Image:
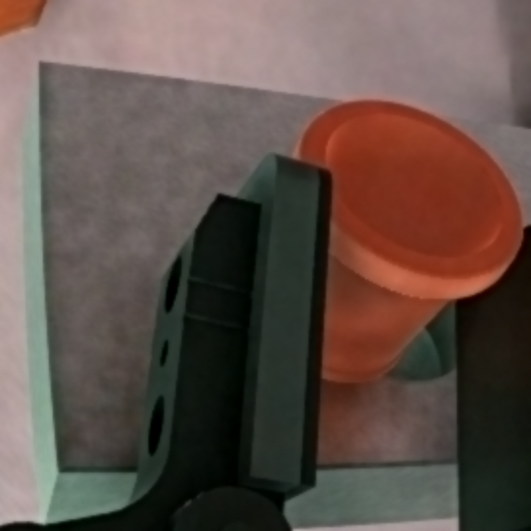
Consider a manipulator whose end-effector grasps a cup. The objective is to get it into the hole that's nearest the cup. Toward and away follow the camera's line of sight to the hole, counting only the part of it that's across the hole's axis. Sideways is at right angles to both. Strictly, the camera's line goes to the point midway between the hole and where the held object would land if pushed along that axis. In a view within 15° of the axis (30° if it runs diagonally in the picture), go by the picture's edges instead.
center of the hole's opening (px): (392, 306)
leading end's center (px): (333, 322)
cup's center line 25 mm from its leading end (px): (402, 206)
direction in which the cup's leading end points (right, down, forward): [-0.40, 0.64, 0.65]
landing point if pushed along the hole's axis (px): (328, 329)

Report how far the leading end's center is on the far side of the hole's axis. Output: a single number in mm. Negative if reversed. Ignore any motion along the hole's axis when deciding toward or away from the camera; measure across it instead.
-11.0

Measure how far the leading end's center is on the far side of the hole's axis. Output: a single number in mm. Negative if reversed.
-11.0

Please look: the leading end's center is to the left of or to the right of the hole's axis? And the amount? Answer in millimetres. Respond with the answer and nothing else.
left, 6.1 mm

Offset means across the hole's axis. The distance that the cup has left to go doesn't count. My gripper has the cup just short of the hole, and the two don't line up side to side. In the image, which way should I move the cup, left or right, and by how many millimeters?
Right, 6.1 mm

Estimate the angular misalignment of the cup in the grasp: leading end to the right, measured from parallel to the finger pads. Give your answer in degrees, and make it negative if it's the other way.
+4

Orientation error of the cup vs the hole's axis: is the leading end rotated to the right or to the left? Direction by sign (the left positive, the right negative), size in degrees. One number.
0
